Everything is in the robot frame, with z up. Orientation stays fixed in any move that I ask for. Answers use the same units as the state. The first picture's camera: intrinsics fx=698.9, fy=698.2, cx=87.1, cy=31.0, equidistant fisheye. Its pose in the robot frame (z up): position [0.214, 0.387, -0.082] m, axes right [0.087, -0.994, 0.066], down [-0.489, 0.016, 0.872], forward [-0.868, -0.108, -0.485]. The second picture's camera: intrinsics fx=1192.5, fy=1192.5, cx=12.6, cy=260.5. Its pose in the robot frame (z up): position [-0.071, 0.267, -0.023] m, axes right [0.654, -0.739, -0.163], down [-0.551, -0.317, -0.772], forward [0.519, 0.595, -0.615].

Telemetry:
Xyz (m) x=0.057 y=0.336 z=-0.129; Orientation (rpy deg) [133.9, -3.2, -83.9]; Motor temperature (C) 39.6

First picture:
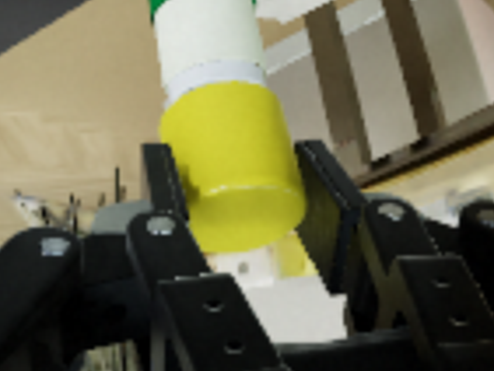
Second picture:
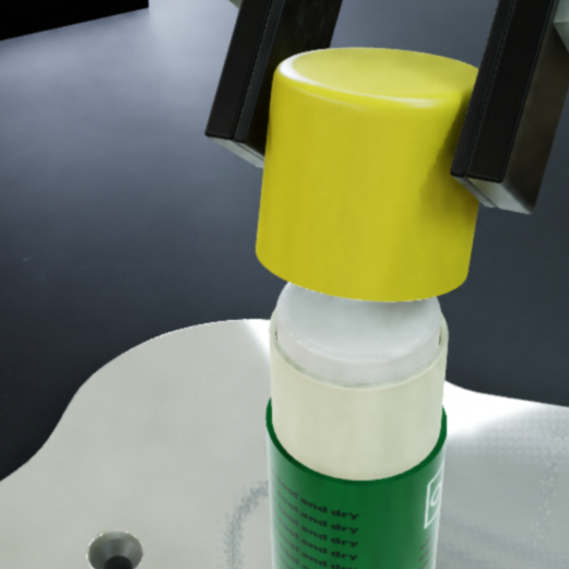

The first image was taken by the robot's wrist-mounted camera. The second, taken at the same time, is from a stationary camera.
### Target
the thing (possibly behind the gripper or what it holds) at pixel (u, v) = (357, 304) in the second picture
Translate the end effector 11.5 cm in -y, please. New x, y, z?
x=0.057 y=0.221 z=-0.129
